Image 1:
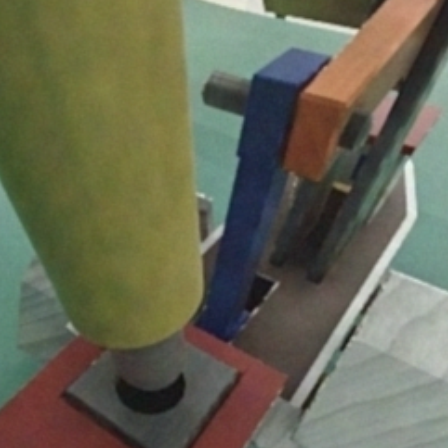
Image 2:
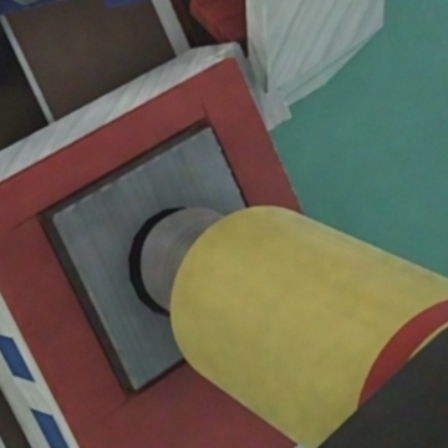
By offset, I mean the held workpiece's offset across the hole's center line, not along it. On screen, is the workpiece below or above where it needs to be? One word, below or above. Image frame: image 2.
above

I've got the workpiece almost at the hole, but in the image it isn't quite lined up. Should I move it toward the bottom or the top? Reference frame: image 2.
bottom

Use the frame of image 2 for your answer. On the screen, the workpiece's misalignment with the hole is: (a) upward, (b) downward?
(a) upward

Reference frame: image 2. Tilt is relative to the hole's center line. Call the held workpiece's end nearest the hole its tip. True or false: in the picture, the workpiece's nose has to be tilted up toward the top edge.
False

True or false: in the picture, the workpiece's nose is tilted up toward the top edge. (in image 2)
True

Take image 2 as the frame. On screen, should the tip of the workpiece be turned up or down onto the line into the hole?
down

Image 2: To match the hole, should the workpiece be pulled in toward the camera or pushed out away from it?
Pushed out

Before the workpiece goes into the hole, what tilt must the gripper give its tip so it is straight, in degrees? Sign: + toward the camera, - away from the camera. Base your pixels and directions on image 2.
+3°
